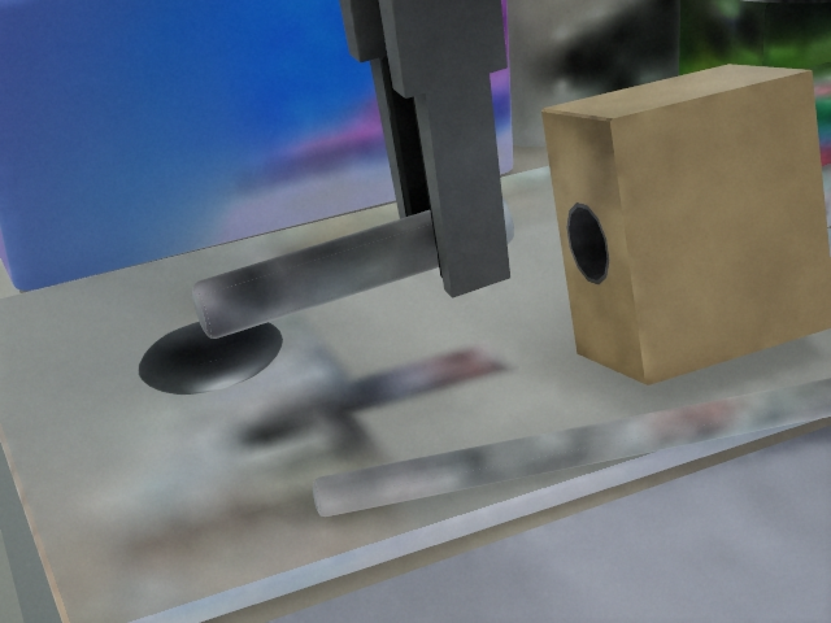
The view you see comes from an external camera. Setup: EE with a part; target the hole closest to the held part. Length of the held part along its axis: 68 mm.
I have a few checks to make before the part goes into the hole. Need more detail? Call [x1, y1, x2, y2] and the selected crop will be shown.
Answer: [320, 0, 670, 350]
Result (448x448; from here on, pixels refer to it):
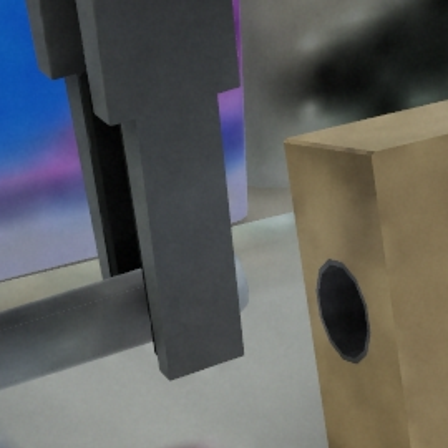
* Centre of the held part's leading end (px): [236, 277]
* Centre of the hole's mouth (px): [342, 311]
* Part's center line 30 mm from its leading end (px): [69, 329]
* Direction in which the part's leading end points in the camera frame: [0.91, -0.30, 0.28]
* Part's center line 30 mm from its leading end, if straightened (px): [69, 320]
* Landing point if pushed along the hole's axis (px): [332, 251]
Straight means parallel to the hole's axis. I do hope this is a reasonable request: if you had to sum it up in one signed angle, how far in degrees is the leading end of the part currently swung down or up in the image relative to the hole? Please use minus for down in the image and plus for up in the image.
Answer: +2.6°
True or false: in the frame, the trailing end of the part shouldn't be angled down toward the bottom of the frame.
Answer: True
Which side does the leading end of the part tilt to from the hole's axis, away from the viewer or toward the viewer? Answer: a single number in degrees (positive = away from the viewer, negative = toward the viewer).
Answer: -2.6
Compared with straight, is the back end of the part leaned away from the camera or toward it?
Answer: Away from the camera
